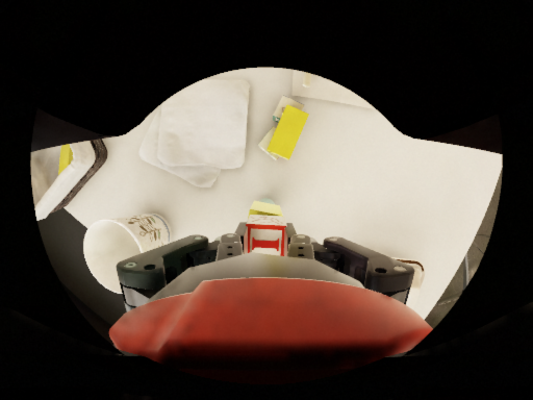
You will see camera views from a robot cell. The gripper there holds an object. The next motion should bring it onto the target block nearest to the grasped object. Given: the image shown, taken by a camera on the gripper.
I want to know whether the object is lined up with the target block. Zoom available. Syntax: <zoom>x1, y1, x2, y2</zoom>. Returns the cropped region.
<zoom>210, 170, 320, 280</zoom>
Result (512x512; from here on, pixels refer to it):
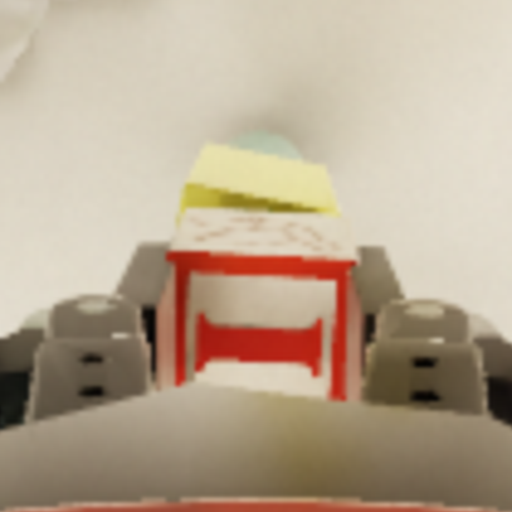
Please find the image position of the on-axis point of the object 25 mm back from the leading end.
(259, 335)
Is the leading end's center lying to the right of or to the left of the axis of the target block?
Right
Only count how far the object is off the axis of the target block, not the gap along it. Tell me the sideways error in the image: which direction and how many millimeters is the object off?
Right, 3 mm
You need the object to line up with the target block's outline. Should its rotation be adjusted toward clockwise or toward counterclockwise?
It should be adjusted toward clockwise.
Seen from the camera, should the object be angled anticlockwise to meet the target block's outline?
No
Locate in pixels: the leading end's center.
(263, 290)
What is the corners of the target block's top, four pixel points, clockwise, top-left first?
(183, 181), (342, 212), (309, 361), (154, 332)
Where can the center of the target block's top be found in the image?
(247, 273)
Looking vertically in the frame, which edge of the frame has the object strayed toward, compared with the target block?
The bottom edge
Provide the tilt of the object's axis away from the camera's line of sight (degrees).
17°
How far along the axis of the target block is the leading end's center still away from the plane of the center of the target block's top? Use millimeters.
Unclear when looking along the axis: probably 0 to 18 mm. A look from the side would settle it.
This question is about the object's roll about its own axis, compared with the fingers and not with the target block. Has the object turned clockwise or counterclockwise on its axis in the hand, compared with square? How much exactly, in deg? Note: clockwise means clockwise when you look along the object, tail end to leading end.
Clockwise, 2°
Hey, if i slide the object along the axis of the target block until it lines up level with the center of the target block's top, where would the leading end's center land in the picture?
(263, 285)
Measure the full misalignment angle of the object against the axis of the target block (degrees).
2°
